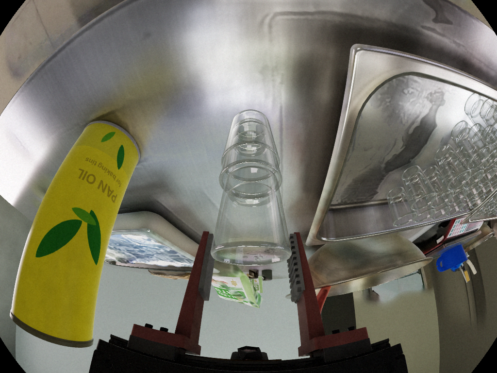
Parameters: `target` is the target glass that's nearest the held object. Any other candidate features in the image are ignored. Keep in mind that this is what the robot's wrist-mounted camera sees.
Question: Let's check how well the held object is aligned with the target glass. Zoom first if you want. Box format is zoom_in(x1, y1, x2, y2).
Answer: zoom_in(180, 100, 350, 270)
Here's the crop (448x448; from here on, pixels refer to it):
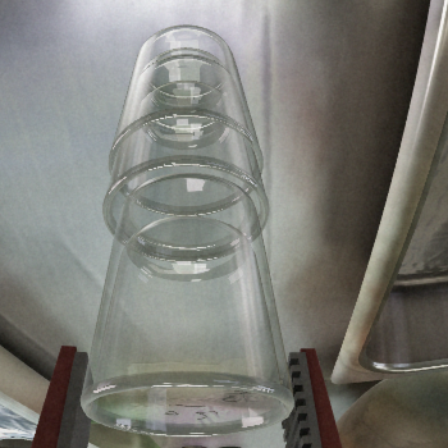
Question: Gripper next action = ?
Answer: Shift the held object 7 mm away from the camera. Then guide it straight in.
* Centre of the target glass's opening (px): (185, 219)
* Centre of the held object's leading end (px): (188, 213)
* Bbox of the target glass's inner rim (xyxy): [109, 167, 262, 260]
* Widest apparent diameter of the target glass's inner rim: 154 px
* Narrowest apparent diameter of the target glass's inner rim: 93 px
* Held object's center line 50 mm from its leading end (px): (188, 376)
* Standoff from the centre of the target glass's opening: 3 mm
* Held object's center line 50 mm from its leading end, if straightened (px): (189, 375)
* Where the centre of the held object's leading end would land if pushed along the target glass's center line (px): (188, 205)
